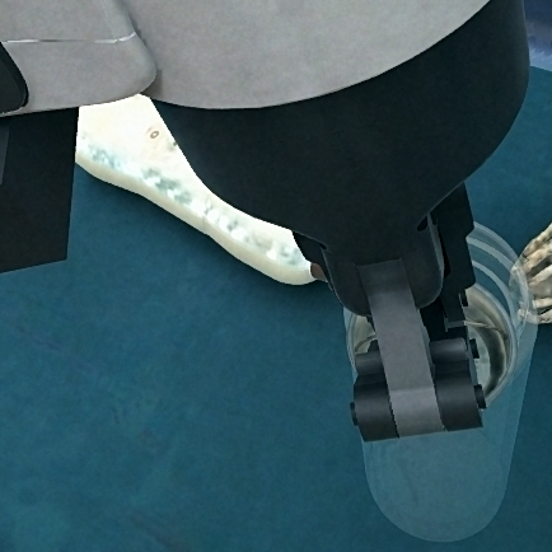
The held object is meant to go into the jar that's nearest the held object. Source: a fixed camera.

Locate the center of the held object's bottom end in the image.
(429, 360)
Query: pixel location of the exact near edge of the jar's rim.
(437, 353)
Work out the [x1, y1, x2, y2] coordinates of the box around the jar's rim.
[361, 218, 520, 353]
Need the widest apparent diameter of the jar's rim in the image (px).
161
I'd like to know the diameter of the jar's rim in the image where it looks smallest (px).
133
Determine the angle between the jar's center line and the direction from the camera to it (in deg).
30
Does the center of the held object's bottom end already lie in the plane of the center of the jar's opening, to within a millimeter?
No
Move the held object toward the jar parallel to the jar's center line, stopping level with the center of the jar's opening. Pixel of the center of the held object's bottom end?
(429, 364)
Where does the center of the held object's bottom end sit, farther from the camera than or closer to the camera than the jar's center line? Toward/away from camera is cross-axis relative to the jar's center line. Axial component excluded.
Closer
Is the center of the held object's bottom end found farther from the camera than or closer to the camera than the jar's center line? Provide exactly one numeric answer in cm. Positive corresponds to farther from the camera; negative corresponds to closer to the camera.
-3.10
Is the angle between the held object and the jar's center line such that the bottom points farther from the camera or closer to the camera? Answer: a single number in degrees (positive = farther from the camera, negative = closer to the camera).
0
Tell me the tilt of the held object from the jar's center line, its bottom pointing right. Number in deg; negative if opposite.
-1
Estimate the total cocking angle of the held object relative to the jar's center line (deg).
1
